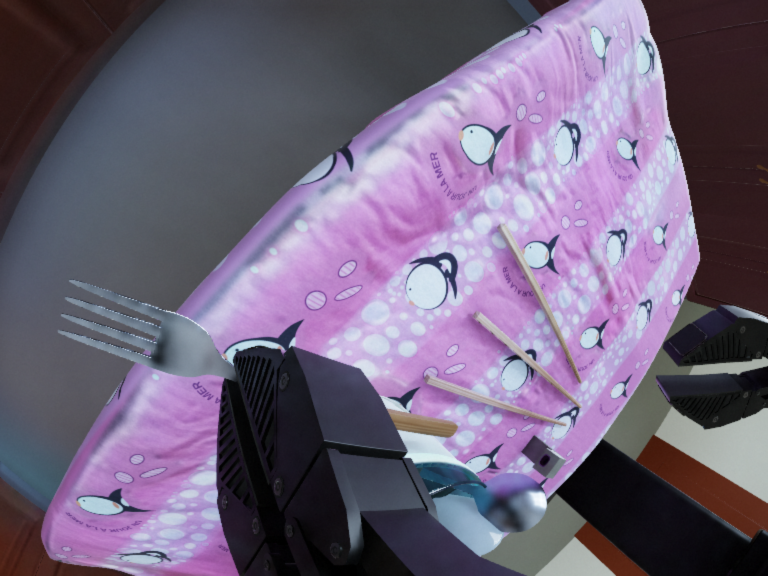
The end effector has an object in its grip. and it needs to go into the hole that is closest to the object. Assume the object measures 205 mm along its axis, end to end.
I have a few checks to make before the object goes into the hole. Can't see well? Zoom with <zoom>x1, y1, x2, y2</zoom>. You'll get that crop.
<zoom>380, 366, 590, 576</zoom>
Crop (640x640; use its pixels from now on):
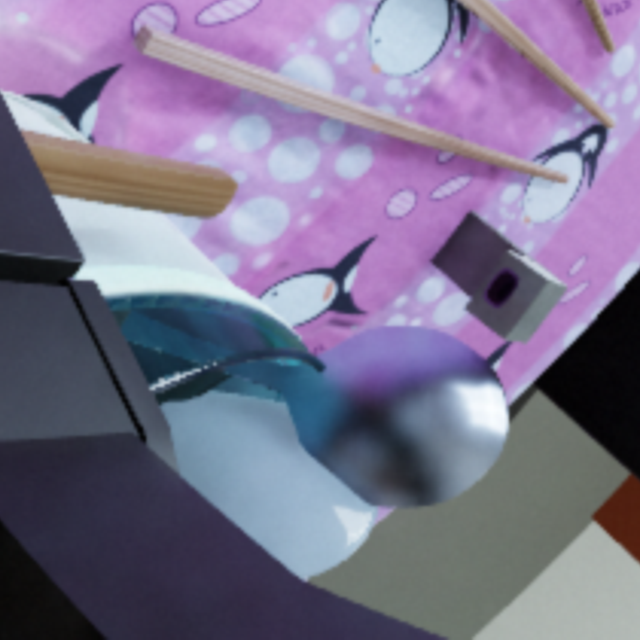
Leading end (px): (224, 195)
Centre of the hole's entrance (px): (501, 288)
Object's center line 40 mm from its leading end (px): (82, 169)
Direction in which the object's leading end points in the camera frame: [0.75, 0.39, 0.54]
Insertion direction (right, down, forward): [0.66, 0.49, 0.58]
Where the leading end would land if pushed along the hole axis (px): (507, 288)
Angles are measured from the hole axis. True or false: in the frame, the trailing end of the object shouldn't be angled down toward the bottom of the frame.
True
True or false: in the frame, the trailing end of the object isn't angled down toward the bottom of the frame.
False
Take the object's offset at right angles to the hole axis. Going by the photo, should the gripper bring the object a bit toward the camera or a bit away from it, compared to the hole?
A bit away from the camera, 2.2 mm.
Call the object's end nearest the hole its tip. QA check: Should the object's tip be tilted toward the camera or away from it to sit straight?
The tip should be tilted 4.8° away from the camera.
